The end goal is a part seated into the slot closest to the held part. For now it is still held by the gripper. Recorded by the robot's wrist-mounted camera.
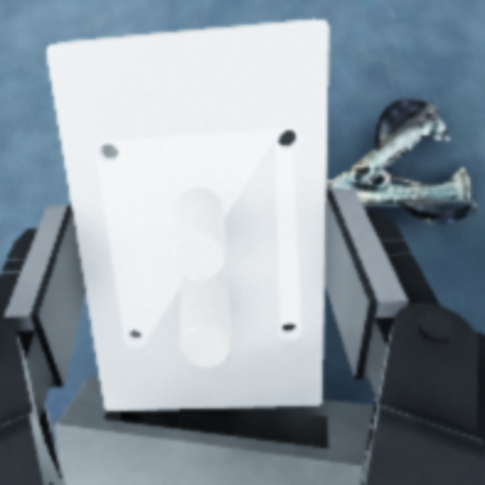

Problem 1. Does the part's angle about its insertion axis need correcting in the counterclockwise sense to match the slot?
No.
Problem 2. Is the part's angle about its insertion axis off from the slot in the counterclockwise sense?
Yes.
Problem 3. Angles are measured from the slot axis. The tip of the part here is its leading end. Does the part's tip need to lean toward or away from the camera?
It needs to lean toward the camera.
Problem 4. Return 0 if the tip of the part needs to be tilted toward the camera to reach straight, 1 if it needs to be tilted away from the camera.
0
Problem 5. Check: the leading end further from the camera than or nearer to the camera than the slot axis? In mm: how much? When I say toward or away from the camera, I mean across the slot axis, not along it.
further, 3.8 mm
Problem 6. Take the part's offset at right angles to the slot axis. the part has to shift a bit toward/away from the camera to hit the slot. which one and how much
toward, 3.8 mm
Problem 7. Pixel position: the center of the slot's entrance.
(212, 417)
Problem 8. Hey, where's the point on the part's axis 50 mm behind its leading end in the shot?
(199, 234)
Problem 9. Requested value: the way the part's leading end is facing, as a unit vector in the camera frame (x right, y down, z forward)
[0.09, 0.94, 0.33]
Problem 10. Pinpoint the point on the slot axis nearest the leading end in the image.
(211, 404)
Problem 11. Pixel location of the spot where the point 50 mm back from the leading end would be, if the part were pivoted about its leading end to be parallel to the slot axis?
(199, 227)
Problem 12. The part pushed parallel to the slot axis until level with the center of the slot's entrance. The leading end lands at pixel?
(212, 408)
